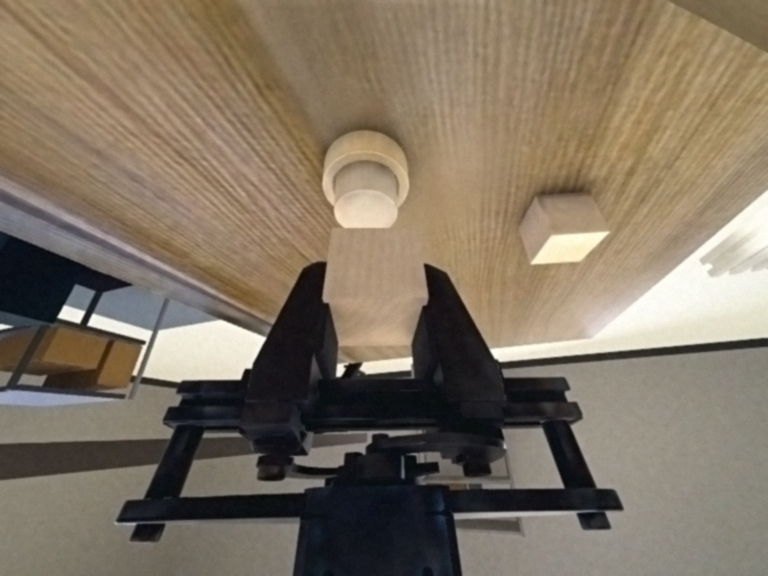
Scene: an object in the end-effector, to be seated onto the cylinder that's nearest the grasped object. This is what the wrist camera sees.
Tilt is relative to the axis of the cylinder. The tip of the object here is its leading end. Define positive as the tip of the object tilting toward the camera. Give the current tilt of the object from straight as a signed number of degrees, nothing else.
-10

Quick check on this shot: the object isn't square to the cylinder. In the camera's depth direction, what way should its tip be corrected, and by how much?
Toward the camera, 10°

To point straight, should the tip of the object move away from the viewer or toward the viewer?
toward

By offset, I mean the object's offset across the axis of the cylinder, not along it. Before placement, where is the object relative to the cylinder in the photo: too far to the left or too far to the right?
It's too far to the right.

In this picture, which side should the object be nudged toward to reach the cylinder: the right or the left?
It should be nudged toward the left.

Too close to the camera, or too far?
Too close.

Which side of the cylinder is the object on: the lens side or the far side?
the lens side

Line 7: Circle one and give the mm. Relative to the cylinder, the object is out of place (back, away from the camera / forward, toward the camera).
Forward, toward the camera, 9.9 mm
